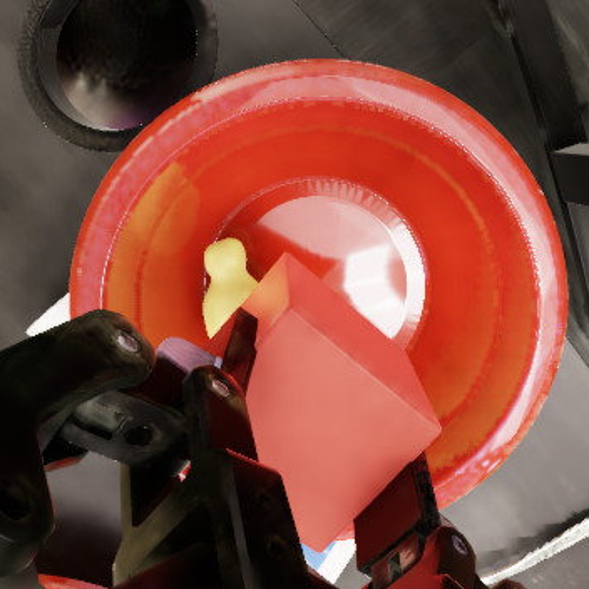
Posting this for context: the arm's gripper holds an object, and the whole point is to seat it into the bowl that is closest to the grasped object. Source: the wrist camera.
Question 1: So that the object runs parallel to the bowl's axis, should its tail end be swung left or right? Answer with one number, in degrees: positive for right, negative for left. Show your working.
Leading end at (298, 361)
30 mm back along its center line: (300, 409)
If it were straight, that would be at (300, 401)
The difference has a component of 1.1 px left
At about 3.91 px/mm, that's 1.1 / 3.91 = 0.3 mm
Its tail end leans asin(0.3 / 30) = 1° that way, so its leading end points right
Final answer: 1
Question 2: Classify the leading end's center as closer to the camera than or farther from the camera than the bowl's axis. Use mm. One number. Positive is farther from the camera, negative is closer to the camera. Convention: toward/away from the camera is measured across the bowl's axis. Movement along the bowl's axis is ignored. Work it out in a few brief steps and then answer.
Leading end at (298, 361), bowl at (321, 330)
Gap along the axis ≈ 26.3 mm
Pushed straight in, it lands at (296, 334)
Its miss has a component of 0.8 px farther from the camera
Scale that way ≈ 2.85 px/mm
Offset = 0.8 / 2.85 = 0.3 mm
Final answer: 0.3
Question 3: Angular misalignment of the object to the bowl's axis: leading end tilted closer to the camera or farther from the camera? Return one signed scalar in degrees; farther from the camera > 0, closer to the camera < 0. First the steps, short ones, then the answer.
Leading end at (298, 361)
30 mm back along its center line: (300, 409)
If it were straight, that would be at (300, 401)
The difference has a component of 8.2 px farther from the camera
At about 3.57 px/mm, that's 8.2 / 3.57 = 2.3 mm
Its tail end leans asin(2.3 / 30) = 4° that way, so its leading end points closer to the camera
Final answer: -4
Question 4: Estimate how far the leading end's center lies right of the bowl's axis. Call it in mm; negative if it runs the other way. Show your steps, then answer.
Leading end at (298, 361), bowl at (321, 330)
Gap along the axis ≈ 26.3 mm
Pushed straight in, it lands at (296, 334)
Its miss has a component of 25.6 px left
Scale that way ≈ 2.99 px/mm
Offset = 25.6 / 2.99 = 8.6 mm
Final answer: -8.6
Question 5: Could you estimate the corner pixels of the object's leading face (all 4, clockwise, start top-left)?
(286, 250), (411, 356), (308, 458), (184, 365)
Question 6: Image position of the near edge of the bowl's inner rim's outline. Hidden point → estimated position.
(296, 105)
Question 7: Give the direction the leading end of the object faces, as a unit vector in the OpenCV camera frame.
[-0.07, -0.32, 0.95]
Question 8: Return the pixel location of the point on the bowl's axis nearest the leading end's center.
(326, 357)
